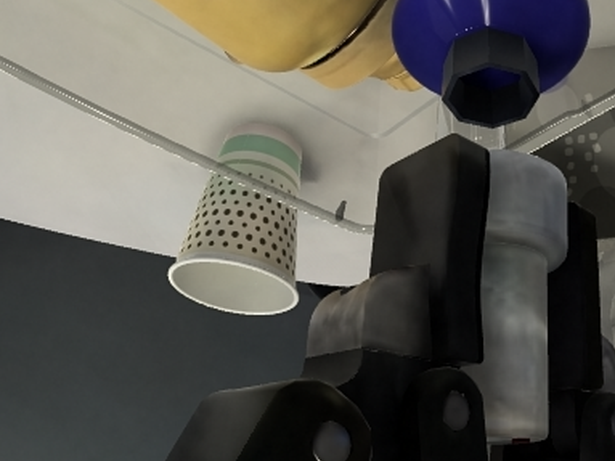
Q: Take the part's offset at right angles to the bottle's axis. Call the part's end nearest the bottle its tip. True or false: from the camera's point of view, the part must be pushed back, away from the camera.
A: True
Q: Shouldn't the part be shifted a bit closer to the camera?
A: No
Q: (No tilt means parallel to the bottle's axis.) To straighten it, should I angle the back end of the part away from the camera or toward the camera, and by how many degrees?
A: Toward the camera, 3.8 degrees
